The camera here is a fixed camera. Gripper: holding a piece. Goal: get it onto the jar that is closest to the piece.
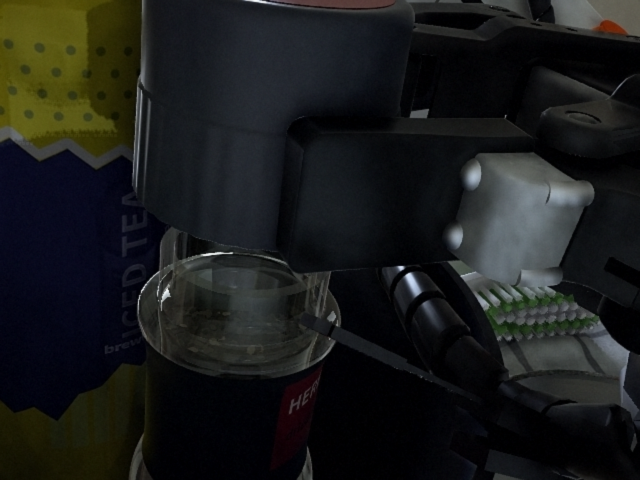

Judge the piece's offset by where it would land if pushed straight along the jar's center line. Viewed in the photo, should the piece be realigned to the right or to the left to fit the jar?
Left
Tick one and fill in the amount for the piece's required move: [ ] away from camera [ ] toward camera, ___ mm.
Away from camera, 4.1 mm
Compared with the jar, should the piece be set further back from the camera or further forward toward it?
Further back
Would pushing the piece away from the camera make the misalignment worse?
No
